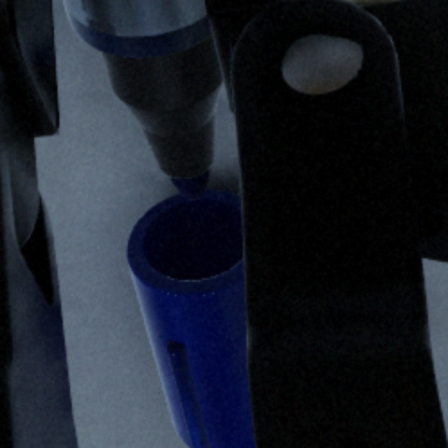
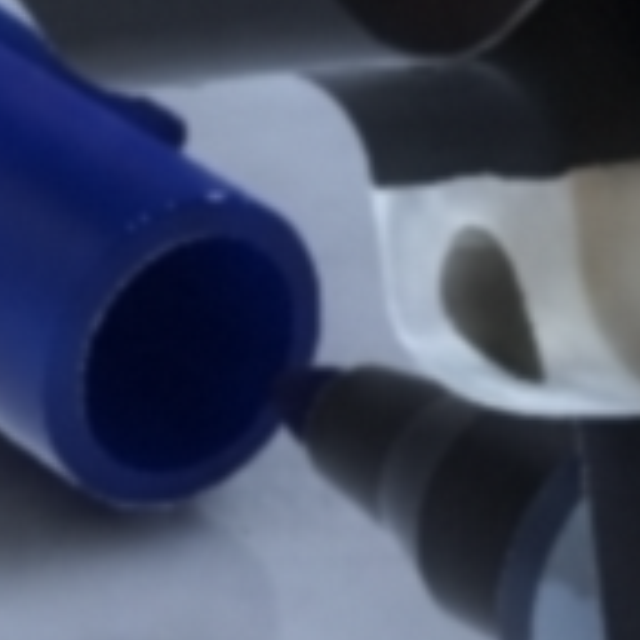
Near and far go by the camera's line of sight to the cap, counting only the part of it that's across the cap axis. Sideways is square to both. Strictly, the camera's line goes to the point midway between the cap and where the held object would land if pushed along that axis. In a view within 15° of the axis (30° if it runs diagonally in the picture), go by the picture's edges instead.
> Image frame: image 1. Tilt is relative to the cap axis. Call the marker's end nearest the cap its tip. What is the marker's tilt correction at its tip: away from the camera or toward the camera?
The tip needs 5° toward the camera.
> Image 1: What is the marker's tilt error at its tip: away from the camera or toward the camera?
The tip is off by 5° away from the camera.
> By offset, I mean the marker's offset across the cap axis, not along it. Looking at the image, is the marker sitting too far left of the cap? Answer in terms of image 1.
No
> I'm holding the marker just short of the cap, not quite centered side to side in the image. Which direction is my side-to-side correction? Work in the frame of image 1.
Leftward.
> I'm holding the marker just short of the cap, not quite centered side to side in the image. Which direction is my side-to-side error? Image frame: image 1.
Rightward.
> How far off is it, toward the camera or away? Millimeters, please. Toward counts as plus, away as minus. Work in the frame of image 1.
+2 mm
